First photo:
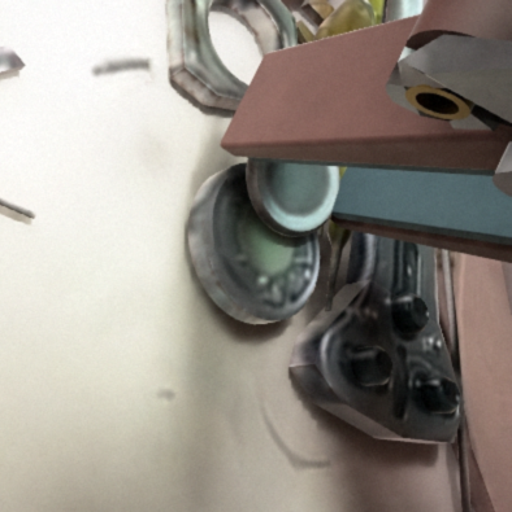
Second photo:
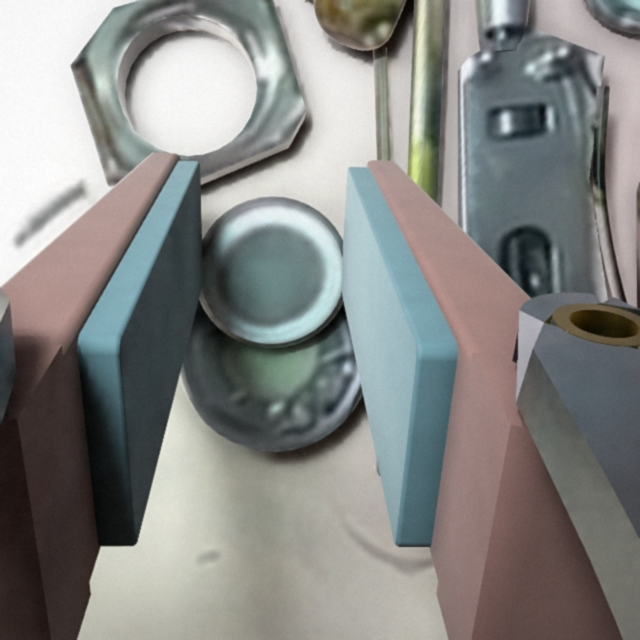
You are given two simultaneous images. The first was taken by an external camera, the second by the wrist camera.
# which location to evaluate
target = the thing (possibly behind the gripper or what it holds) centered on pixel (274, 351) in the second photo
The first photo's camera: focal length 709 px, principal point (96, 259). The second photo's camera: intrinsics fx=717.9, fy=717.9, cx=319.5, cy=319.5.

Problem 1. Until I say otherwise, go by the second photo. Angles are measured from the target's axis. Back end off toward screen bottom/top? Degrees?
Toward screen bottom, 13.0°
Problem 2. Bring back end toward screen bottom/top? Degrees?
Toward screen top, 13.0°
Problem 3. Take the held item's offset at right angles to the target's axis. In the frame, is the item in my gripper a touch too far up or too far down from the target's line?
up
